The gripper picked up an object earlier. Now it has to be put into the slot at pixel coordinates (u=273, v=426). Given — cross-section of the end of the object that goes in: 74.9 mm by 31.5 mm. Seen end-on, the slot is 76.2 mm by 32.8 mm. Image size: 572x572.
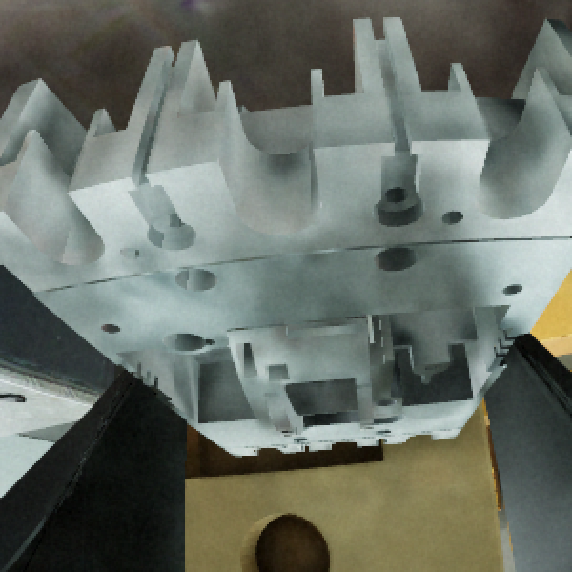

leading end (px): (340, 403)
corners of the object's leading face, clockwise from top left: (233, 371), (442, 352), (455, 437), (234, 456)
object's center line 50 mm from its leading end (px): (328, 346)
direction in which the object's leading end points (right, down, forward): [0.00, 0.35, 0.94]
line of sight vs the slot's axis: 20°
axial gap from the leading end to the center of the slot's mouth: 5.9 mm
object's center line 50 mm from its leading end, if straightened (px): (306, 360)
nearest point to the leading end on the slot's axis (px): (268, 423)
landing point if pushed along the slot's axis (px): (343, 407)

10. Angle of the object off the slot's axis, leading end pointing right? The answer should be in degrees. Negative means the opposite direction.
-6

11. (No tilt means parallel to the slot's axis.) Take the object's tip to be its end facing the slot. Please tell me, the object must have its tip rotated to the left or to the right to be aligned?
To the right.

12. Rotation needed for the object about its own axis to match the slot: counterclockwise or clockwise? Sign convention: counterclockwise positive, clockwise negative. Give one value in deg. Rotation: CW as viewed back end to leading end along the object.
0

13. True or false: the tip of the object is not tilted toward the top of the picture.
True

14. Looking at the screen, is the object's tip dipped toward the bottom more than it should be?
Yes

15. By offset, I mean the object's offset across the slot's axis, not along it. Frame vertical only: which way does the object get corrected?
Toward the bottom

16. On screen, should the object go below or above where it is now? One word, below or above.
below
